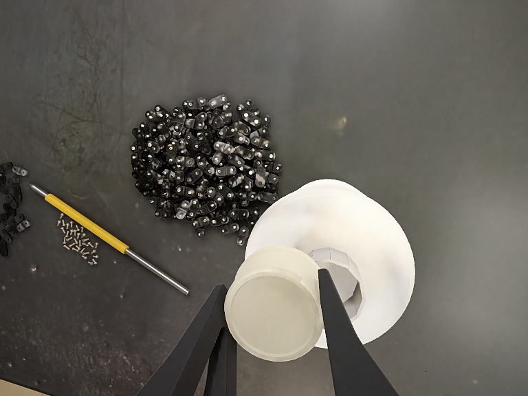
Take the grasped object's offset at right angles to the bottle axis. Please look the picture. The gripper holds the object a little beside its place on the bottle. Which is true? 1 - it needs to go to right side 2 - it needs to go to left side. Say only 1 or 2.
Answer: 1
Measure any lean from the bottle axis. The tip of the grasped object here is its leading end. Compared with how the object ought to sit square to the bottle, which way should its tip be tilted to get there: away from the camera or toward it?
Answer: Away from the camera
